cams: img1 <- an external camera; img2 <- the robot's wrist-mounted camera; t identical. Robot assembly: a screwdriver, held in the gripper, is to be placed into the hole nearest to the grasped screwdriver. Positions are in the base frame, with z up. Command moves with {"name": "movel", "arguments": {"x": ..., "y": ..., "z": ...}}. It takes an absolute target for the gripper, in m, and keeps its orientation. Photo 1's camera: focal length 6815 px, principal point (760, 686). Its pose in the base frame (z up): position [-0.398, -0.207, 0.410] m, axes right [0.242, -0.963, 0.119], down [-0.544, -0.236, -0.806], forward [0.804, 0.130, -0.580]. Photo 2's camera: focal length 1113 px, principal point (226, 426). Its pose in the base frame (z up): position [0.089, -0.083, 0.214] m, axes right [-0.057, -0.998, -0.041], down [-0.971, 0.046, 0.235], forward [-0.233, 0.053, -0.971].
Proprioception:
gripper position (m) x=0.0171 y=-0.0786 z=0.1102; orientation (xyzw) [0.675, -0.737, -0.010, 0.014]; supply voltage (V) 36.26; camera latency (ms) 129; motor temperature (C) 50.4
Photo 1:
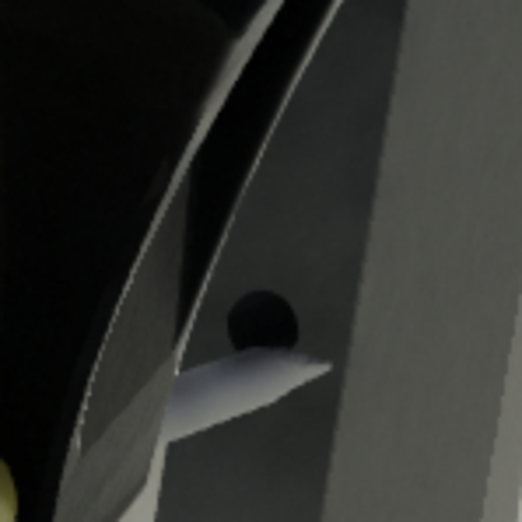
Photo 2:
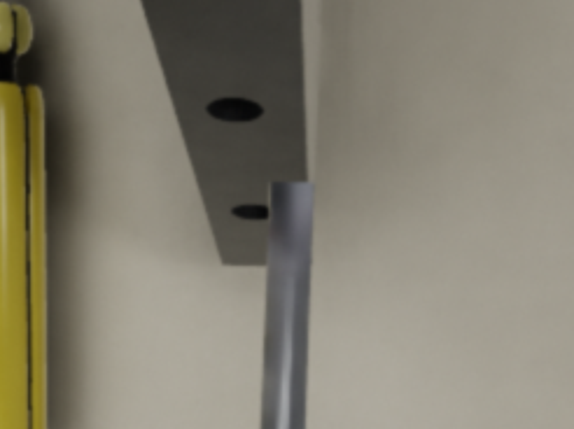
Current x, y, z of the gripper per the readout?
x=0.0171 y=-0.0786 z=0.1102
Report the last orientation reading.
[0.675, -0.737, -0.010, 0.014]
